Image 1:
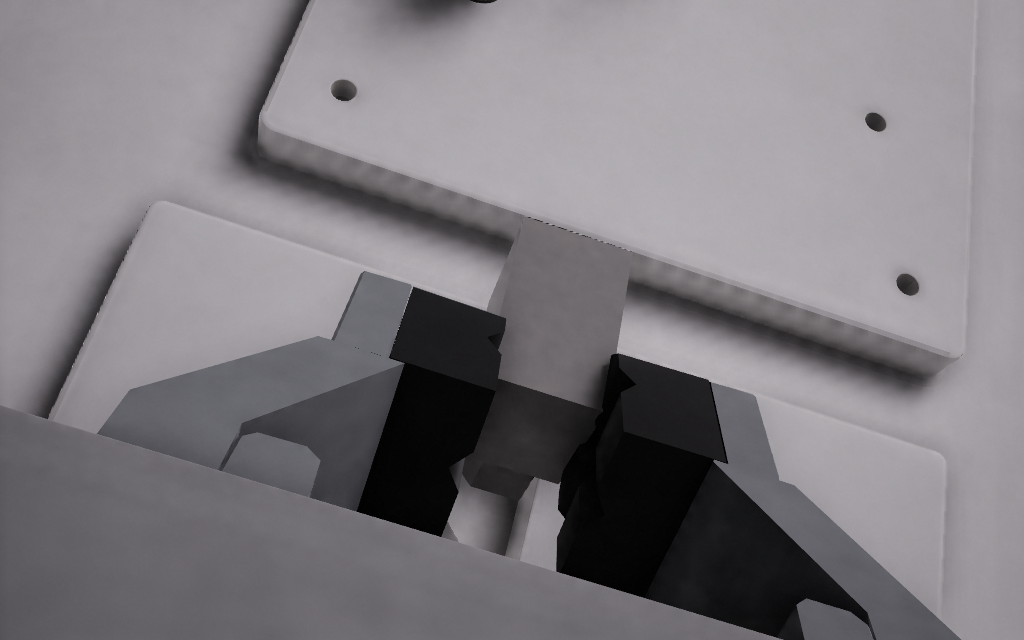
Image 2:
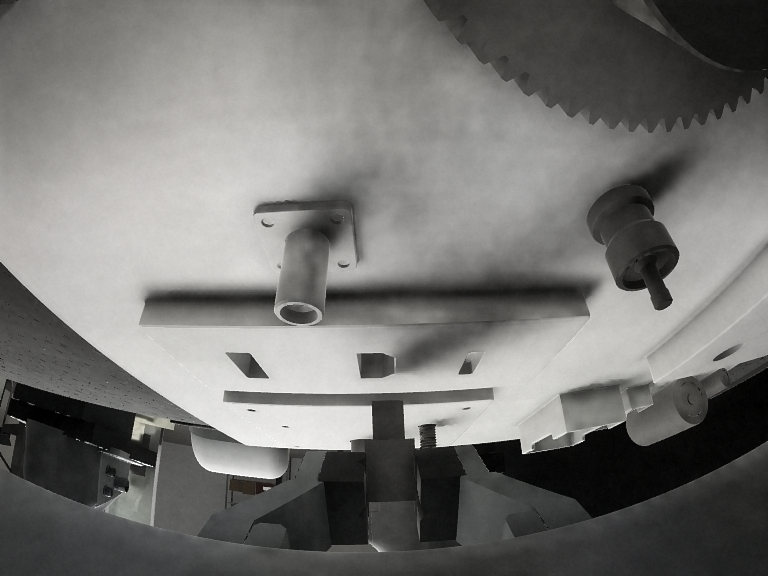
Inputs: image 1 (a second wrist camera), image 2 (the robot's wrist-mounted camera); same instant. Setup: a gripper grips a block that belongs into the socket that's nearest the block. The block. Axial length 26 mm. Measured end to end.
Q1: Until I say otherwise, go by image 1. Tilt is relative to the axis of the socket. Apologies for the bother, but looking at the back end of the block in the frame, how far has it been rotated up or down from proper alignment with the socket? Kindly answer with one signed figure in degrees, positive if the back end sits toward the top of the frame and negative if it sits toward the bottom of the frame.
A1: +9°
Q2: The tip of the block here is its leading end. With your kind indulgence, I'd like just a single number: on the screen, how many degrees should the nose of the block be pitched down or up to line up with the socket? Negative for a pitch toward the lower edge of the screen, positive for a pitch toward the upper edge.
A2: +9°
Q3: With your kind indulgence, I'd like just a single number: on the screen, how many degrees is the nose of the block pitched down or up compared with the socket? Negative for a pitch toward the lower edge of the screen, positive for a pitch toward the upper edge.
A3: -9°
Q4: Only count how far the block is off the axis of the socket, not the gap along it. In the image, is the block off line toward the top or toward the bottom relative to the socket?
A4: Toward the top
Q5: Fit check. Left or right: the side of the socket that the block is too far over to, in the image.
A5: Left
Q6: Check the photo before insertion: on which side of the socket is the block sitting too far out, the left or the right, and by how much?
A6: The left, 1.8 mm
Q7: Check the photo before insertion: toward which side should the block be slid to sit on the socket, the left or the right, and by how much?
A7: The right, 1.8 mm
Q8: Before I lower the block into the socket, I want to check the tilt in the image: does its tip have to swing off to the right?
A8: Yes
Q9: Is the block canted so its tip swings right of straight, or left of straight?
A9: Left
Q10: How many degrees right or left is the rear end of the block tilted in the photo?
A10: 2° right.
